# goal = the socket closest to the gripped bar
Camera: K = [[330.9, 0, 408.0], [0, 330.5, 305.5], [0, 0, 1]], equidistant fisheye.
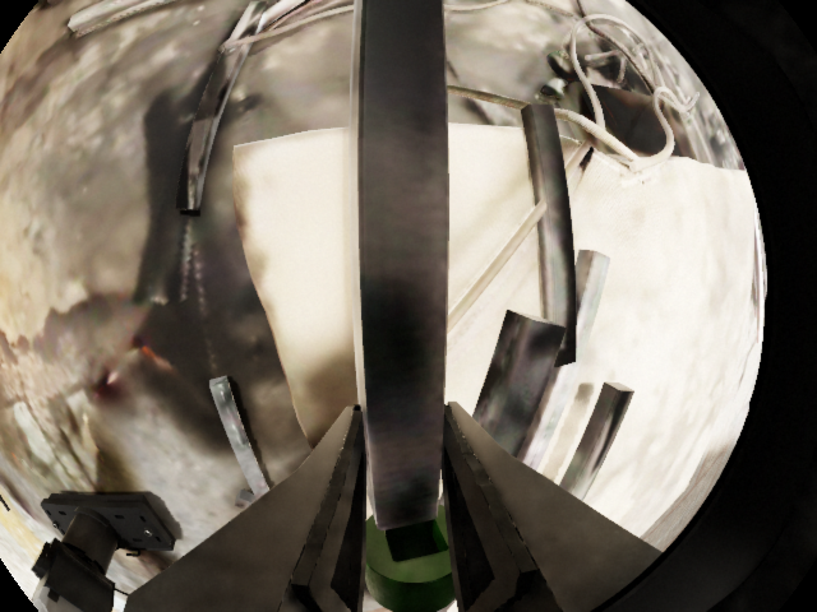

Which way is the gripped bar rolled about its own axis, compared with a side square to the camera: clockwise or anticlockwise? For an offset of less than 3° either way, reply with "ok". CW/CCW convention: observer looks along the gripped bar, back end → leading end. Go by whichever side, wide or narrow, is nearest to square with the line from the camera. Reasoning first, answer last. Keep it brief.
Across its leading end, its midline runs from (372, 511) to (429, 499)
Square to the camera, that would run from (371, 505) to (430, 504)
So it's rolled about 14° anticlockwise
Answer: anticlockwise
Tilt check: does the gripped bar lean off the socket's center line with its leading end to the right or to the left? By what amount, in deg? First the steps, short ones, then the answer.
Leading end at (401, 505)
50 mm back along its center line: (398, 387)
If it were straight, that would be at (396, 386)
The difference has a component of 1.4 px to the right
At about 3.53 px/mm, that's 1.4 / 3.53 = 0.4 mm
Its back end leans asin(0.4 / 50) = 0° that way
Answer: 0°
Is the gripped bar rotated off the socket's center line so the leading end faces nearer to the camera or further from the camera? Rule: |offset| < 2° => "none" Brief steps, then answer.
If it were straight, the gripped bar would be seen about 42° from end-on
It's seen about 41° from end-on
Its back end leans 42 - 41 = 1° nearer to the camera, so its leading end points further from the camera
Answer: none
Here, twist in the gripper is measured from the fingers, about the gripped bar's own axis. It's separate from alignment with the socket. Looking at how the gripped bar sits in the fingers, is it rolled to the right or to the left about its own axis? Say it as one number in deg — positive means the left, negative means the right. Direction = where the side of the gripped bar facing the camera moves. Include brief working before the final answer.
Across its leading end, its midline runs from (372, 511) to (429, 499)
Square in the fingers, that would run from (371, 506) to (430, 504)
So it's rolled about 14° to the right
Answer: -14
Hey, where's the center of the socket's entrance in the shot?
(414, 537)
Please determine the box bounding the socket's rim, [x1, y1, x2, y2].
[382, 514, 449, 562]
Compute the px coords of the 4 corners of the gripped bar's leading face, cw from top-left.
(367, 492), (420, 482), (438, 518), (378, 531)
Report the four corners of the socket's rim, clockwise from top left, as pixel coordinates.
(382, 525), (433, 514), (449, 549), (393, 562)
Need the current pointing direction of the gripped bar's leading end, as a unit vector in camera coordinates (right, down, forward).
[0.01, 0.97, 0.24]
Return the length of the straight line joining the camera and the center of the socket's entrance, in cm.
14.2 cm
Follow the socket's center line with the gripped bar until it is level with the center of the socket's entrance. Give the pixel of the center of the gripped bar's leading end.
(402, 538)
